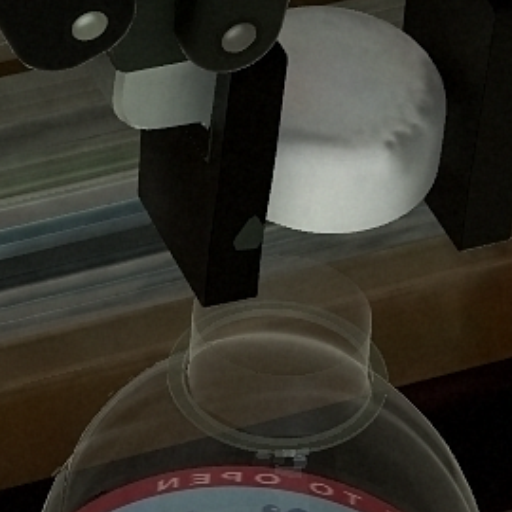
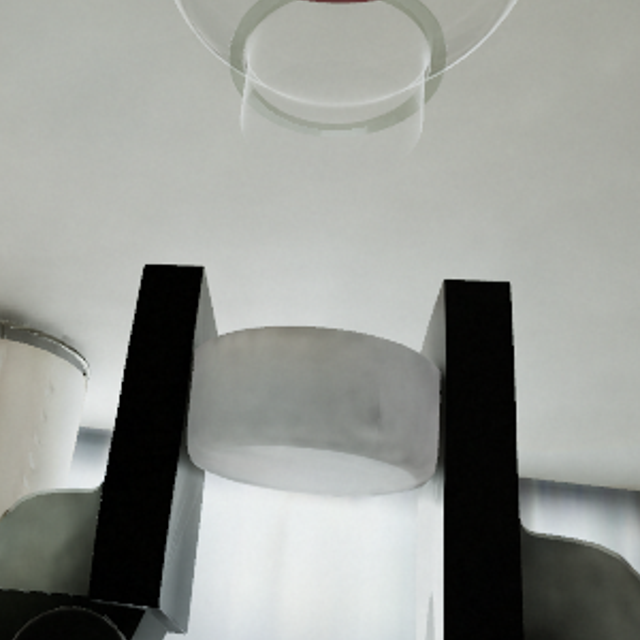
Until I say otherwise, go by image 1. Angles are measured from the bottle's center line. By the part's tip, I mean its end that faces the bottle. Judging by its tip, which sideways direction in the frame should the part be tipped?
Right
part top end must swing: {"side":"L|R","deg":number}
{"side":"L","deg":3}
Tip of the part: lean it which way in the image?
Right
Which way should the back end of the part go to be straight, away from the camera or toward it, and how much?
Away from the camera, 5 degrees.
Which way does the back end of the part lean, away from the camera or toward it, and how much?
Toward the camera, 5 degrees.
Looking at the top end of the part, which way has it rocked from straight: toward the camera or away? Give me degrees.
Toward the camera, 5°
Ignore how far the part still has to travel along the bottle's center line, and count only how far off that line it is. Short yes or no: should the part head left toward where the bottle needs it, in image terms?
Yes
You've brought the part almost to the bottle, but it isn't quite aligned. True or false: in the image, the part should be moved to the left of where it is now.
True
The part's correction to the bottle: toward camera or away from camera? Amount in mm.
Away from camera, 5 mm.
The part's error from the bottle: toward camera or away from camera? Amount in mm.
Toward camera, 5 mm.
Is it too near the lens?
Yes
